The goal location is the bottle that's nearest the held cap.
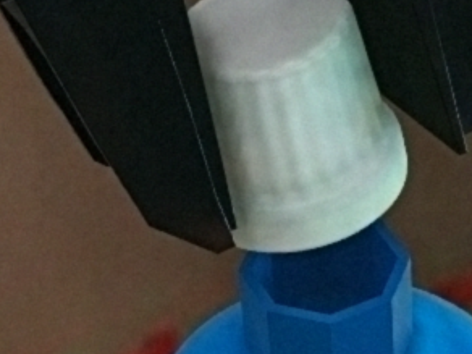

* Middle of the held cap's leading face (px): [300, 185]
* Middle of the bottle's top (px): [324, 263]
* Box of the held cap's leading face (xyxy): [192, 118, 409, 257]
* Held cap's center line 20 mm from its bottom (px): [267, 48]
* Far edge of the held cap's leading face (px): [297, 120]
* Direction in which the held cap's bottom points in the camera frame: [0.20, 0.81, 0.55]
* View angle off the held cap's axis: 52.7°
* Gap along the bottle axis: 0.011 m
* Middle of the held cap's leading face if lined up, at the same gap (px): [320, 195]
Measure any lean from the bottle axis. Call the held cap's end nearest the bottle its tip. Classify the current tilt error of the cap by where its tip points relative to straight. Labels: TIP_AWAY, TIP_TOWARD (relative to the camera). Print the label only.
TIP_TOWARD
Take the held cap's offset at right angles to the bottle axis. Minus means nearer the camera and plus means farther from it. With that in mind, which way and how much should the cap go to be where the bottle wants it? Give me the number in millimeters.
-2 mm
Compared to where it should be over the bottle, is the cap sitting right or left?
left
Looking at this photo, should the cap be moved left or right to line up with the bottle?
It should be moved right.
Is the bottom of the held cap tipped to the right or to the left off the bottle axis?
Right
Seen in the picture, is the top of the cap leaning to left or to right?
left
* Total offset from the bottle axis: 0.003 m
